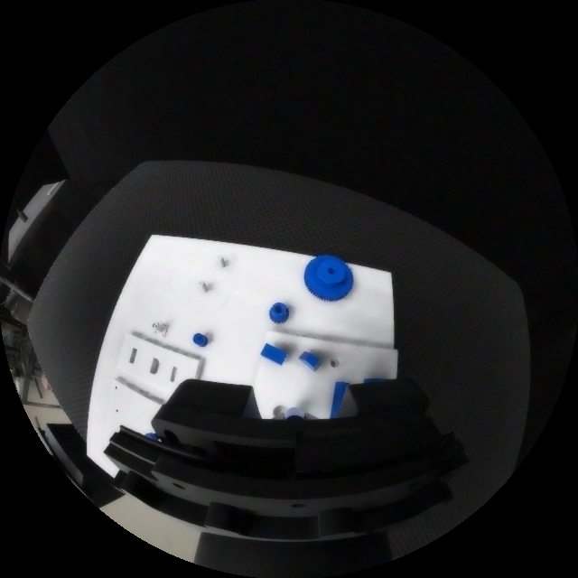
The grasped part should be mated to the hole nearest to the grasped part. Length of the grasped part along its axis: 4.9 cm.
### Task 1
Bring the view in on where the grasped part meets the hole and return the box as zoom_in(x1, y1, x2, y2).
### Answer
zoom_in(230, 360, 330, 460)
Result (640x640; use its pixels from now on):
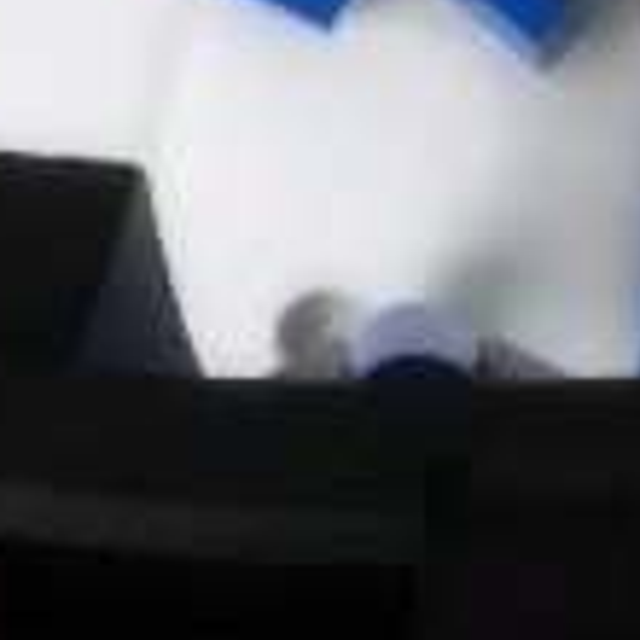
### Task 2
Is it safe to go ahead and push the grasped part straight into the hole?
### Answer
Not yet. Swing the grasped part's back end 3.5° right, pivoting on its leading end. Shift the grasped part 11.2 mm left. Then guide it straight in.
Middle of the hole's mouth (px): (330, 340)
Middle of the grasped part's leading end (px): (411, 354)
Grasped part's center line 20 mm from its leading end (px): (412, 377)
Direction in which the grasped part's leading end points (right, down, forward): [0.01, 0.45, 0.89]
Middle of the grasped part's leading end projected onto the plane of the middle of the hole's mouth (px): (405, 341)
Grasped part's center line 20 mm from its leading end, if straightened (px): (422, 379)
